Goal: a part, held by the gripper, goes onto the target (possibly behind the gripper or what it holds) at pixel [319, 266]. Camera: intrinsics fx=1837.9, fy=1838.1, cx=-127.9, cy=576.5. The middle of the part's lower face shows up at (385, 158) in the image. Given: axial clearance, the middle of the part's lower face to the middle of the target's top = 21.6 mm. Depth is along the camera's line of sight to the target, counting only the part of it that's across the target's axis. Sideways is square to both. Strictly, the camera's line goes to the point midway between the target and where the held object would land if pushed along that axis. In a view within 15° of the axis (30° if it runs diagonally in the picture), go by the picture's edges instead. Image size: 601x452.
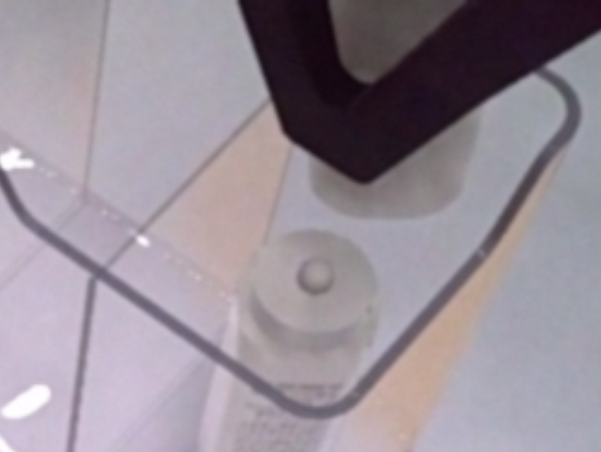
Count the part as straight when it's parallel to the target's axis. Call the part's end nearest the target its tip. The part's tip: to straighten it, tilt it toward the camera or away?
Away, by 3°.

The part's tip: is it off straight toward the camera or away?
Toward, by 3°.

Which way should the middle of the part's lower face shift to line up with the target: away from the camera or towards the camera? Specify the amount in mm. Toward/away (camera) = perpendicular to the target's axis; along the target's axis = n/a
5.8 mm towards

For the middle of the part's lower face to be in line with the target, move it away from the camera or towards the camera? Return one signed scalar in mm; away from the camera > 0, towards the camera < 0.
-5.8

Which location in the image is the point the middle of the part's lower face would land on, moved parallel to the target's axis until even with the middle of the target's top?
(354, 243)

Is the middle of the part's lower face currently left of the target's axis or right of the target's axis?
right

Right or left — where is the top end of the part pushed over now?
It is pushed over to the left.

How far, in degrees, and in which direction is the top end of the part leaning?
6° to the left

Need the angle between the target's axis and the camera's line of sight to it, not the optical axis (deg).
35

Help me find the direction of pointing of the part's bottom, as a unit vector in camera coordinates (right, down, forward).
[0.11, 0.48, 0.87]

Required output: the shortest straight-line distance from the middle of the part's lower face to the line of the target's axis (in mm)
7.1
